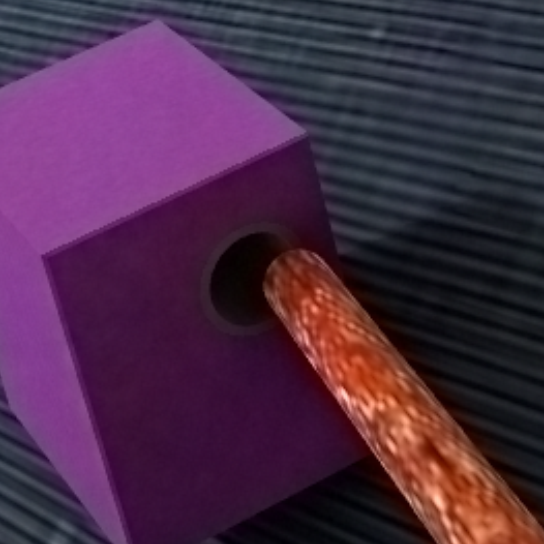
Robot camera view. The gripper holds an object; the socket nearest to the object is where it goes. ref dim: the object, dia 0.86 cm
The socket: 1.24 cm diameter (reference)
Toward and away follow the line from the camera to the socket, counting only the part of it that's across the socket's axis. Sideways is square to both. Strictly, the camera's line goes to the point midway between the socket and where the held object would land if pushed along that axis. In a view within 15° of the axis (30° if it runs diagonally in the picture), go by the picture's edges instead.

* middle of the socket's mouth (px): (254, 279)
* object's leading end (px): (296, 281)
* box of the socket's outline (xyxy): [209, 232, 298, 326]
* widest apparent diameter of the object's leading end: 69 px
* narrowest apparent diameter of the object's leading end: 65 px
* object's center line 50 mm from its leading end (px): (417, 442)
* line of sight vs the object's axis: 23.6°
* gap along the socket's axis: 1.8 mm
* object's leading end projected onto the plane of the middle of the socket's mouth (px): (289, 275)
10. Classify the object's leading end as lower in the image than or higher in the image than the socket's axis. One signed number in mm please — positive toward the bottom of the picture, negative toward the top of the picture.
-3.2
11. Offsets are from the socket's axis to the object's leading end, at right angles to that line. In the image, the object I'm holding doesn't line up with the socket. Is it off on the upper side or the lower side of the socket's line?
upper
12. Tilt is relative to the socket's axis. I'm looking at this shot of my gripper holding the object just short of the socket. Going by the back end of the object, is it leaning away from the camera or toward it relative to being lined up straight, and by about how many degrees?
Toward the camera, 14.9°
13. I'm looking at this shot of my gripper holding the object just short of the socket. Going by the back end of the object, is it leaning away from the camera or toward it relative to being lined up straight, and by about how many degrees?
Toward the camera, 14.9°
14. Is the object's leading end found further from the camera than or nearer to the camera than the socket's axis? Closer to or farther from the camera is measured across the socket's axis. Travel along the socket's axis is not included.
further
